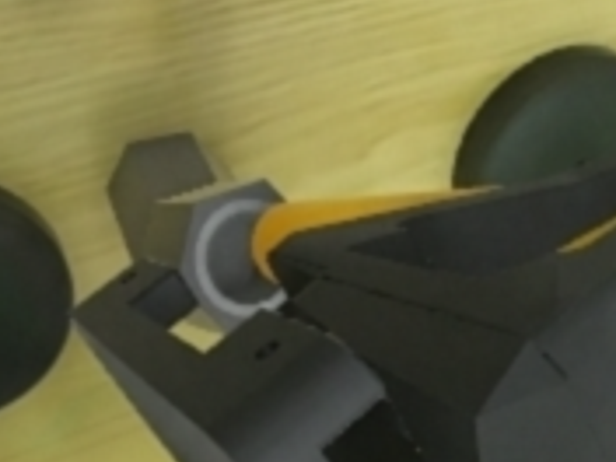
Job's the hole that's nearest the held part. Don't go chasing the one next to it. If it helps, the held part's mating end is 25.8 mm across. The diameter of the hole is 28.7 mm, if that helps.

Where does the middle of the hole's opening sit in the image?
(249, 258)
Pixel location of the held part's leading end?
(286, 243)
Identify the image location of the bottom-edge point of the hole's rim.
(246, 305)
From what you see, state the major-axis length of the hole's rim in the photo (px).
95 px
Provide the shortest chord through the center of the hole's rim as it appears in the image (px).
86 px
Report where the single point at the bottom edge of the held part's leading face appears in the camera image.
(283, 283)
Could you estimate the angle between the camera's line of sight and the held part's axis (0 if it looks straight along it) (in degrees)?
27°
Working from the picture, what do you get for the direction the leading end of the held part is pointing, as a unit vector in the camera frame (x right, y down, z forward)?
[-0.53, -0.02, 0.85]
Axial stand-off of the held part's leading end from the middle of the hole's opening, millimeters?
Unclear from this far: about 3 to 32 mm. A closer look would help.
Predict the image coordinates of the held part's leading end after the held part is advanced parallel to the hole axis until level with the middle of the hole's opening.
(270, 242)
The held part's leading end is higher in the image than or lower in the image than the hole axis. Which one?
higher
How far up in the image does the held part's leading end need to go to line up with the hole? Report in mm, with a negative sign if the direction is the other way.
-5.3
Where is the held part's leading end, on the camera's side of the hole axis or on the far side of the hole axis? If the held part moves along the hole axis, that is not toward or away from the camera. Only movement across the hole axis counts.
far side
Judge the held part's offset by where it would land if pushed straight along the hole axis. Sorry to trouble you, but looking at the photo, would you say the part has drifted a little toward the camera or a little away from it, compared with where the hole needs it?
away
